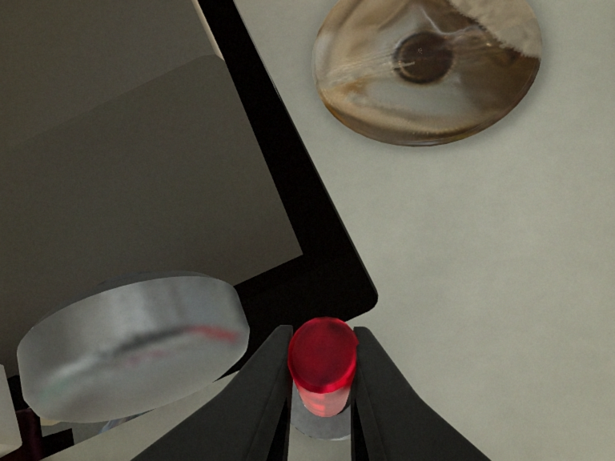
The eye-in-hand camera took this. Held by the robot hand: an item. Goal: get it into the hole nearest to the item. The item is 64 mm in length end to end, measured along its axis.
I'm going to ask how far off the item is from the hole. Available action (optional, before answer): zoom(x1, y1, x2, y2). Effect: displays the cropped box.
zoom(240, 331, 370, 461)
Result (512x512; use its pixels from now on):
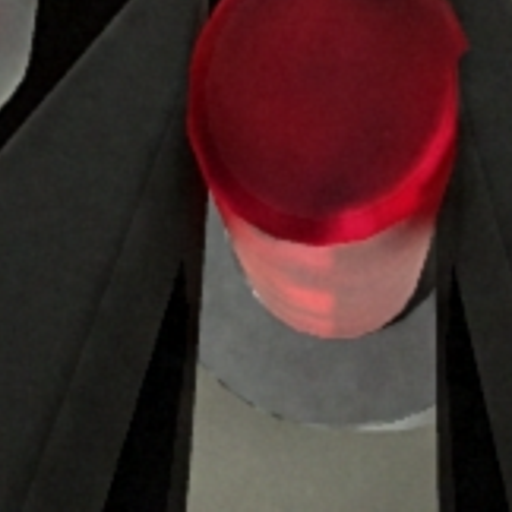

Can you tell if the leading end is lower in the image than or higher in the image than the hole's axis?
lower

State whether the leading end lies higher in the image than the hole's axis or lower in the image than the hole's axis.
lower

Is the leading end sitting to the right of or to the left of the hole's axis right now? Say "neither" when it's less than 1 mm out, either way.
neither

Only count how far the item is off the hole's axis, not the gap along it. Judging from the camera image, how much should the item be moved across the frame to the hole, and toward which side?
0.7 mm toward the left

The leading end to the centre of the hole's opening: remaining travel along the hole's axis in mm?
Unclear from nearly end-on: probably 0 to 11 mm. A side view would settle it.

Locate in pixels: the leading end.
(331, 250)

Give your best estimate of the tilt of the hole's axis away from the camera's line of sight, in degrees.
11°

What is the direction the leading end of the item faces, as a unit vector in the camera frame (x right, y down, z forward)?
[0.07, 0.41, 0.91]

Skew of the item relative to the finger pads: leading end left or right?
right

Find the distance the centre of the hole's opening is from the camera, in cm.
16.9 cm

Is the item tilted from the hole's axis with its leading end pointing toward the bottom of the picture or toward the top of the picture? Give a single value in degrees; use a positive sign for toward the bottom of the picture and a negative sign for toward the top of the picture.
2

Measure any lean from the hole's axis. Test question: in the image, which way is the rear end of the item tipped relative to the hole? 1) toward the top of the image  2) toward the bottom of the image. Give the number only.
1

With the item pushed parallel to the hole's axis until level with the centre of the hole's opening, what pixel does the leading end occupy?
(347, 257)

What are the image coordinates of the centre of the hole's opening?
(337, 218)

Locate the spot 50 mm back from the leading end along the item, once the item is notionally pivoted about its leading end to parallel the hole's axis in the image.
(166, 171)
